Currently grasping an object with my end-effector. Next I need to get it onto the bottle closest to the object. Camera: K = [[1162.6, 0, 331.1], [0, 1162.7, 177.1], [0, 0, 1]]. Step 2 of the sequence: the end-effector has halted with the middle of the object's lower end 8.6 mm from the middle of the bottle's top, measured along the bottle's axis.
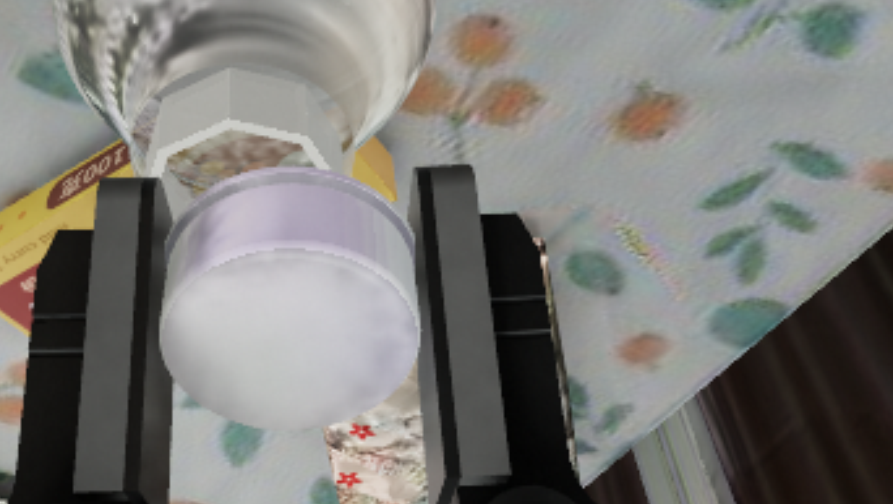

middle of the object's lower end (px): (291, 267)
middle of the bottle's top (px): (242, 200)
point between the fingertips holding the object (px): (290, 250)
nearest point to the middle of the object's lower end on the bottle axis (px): (241, 247)
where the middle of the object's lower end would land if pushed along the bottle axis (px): (289, 219)
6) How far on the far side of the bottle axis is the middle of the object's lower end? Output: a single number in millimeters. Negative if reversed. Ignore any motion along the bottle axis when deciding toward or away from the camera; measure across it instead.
3.4
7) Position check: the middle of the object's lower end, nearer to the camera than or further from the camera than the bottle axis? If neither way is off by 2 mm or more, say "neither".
further
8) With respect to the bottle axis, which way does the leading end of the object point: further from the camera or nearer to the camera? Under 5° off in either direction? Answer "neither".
neither
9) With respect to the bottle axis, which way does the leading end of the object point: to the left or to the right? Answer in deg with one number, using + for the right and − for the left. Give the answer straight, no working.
1.0
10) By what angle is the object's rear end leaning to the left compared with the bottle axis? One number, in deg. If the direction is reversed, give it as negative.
1.0
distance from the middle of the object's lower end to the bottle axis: 6.9 mm
